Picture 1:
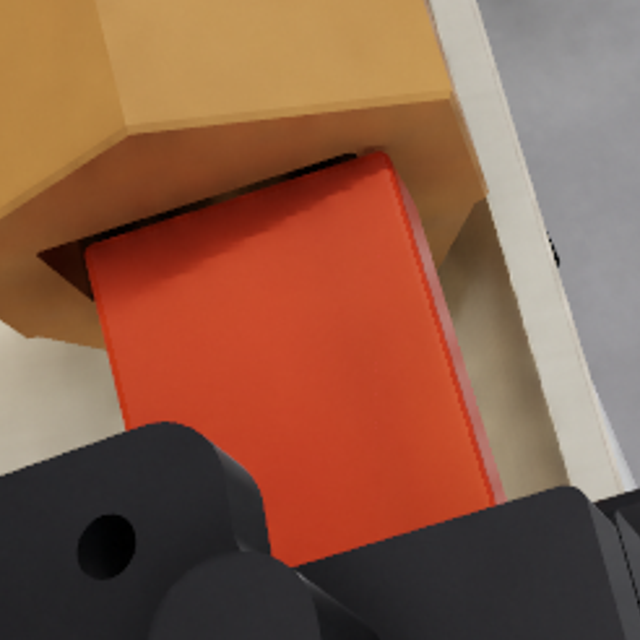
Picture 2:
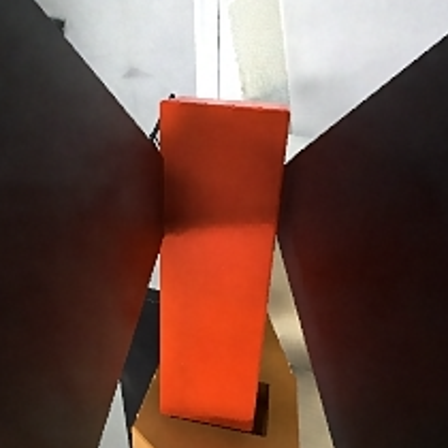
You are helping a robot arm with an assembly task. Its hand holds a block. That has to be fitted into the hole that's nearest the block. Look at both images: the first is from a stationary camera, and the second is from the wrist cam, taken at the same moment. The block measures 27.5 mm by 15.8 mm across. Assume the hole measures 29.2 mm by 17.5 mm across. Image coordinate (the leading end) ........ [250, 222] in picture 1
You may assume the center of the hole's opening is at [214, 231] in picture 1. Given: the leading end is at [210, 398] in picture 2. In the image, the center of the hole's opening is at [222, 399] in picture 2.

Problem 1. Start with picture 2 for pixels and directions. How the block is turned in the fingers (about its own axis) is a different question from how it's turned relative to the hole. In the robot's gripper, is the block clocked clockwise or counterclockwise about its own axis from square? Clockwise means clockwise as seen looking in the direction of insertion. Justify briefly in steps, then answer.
Across its leading end, its midline runs from [167, 390] to [254, 407]
Square in the fingers, that would run from [166, 397] to [254, 400]
So it's rolled about 10° clockwise
Answer: Clockwise

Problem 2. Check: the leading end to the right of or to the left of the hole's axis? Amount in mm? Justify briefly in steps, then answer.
Leading end at [210, 398], hole at [222, 399]
Gap along the axis ≈ 0.6 mm
Pushed straight in, it lands at [210, 400]
Its miss has a component of 11.7 px left
Scale that way ≈ 3.19 px/mm
Offset = 11.7 / 3.19 = 3.7 mm
Answer: Left, 3.7 mm

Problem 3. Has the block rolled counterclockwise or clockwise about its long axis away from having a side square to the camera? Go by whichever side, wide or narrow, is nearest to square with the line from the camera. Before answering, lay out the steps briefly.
Across its leading end, its midline runs from [167, 390] to [254, 407]
Square to the camera, that would run from [166, 396] to [254, 401]
So it's rolled about 8° clockwise
Answer: Clockwise
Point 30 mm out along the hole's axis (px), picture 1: [299, 557]
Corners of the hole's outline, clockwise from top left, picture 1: [33, 253], [354, 150], [387, 211], [93, 302]
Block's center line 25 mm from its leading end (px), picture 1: [324, 493]
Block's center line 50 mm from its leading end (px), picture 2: [219, 258]
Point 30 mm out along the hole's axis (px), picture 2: [228, 321]
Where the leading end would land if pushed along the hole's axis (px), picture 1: [249, 216]

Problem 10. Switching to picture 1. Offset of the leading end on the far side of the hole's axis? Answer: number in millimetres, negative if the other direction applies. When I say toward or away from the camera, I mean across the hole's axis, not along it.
-1.7
